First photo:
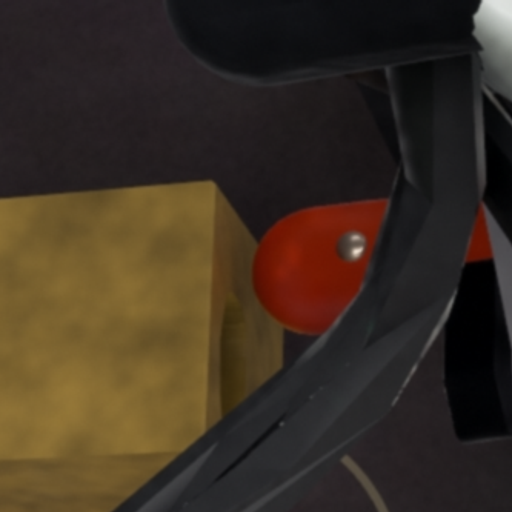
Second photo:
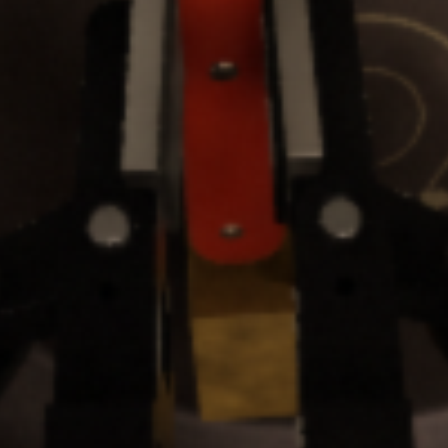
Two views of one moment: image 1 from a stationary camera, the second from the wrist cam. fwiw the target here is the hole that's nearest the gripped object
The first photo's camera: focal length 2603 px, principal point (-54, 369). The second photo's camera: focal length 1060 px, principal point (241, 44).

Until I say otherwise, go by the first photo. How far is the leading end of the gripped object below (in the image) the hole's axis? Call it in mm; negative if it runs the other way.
-13.2
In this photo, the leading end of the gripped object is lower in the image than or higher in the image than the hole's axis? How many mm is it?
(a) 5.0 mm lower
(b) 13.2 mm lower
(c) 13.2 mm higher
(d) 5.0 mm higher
c
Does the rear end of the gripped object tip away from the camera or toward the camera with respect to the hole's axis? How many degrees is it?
4.1° toward
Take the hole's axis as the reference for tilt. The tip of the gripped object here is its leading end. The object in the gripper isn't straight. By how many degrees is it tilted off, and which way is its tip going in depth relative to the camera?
4.1°, tip away from the camera
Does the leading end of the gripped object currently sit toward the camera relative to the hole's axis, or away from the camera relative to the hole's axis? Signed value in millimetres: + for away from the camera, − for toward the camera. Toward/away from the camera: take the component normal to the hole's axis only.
5.7
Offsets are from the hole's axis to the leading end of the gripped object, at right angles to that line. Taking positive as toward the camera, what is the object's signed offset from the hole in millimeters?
-5.7 mm
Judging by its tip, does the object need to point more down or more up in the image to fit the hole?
up
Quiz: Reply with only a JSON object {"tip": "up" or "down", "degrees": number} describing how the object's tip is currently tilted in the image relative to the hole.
{"tip": "down", "degrees": 2.8}
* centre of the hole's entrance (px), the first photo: (232, 367)
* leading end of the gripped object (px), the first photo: (254, 278)
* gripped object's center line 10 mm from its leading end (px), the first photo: (317, 270)
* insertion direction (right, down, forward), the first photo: [-0.93, 0.06, 0.37]
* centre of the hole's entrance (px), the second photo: (307, 256)
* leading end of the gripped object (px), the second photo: (238, 251)
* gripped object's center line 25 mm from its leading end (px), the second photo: (233, 188)
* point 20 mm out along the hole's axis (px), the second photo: (309, 199)
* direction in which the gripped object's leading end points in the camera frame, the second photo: [0.03, 0.63, 0.77]
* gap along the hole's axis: 2.7 mm
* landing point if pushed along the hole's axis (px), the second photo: (238, 259)
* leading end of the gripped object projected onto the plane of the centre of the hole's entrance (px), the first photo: (237, 279)
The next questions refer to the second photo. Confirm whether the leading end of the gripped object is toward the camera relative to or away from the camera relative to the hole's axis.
toward
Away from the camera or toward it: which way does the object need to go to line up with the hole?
away
